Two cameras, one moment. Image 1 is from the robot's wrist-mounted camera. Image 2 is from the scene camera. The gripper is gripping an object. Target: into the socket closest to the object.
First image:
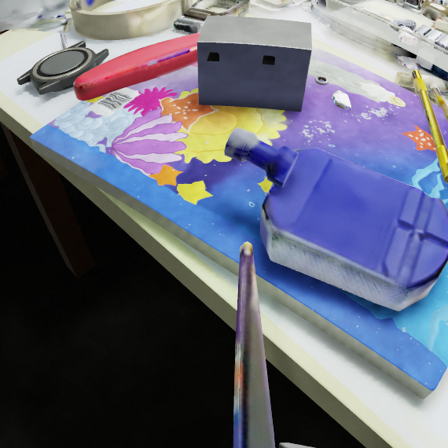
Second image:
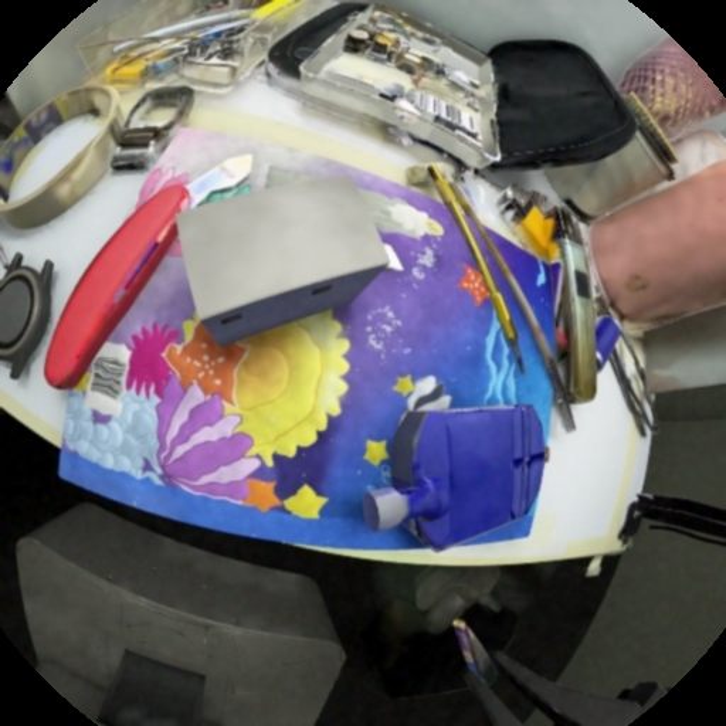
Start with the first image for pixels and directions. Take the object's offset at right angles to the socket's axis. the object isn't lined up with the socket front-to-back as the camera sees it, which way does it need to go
back, away from the camera

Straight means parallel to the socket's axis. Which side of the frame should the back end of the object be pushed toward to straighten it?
Left

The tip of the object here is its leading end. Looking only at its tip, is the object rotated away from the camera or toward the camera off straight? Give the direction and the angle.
Toward the camera, 13°
